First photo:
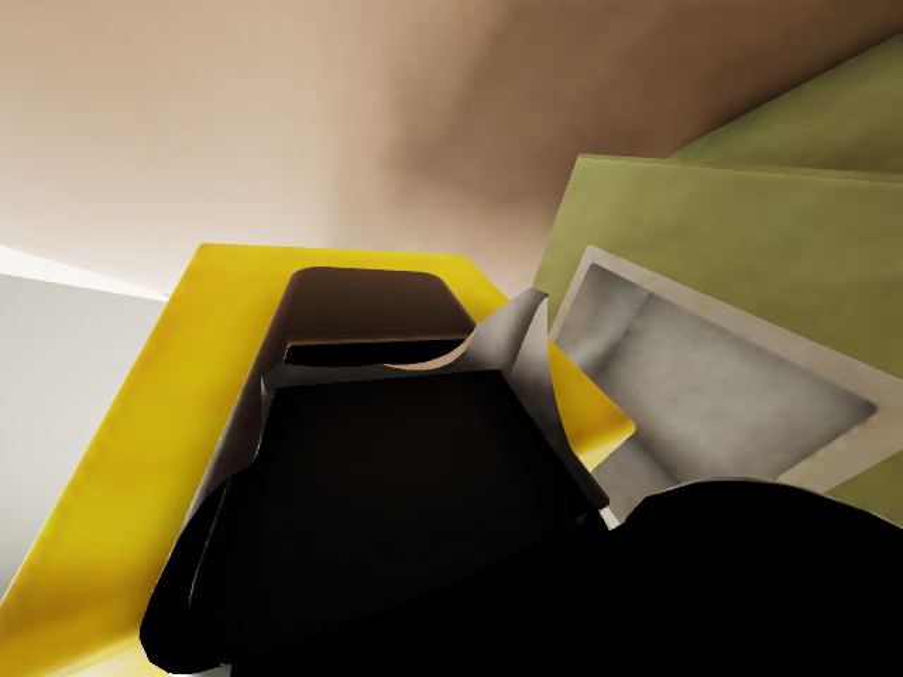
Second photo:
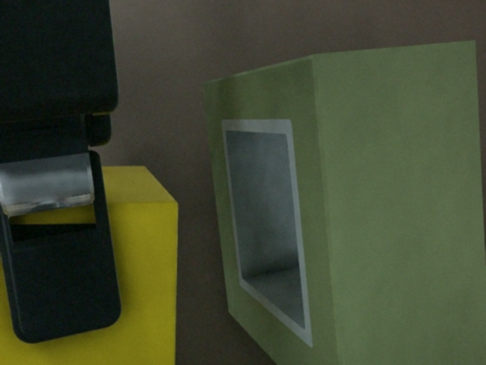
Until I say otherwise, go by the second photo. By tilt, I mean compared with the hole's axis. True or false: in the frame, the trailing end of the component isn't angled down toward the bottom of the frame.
True
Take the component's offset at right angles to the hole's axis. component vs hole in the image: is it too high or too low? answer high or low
low
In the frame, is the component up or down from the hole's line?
It's down from the line in the frame.
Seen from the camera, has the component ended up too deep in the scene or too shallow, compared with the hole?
Too shallow
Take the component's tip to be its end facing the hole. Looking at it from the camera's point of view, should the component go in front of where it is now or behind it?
behind
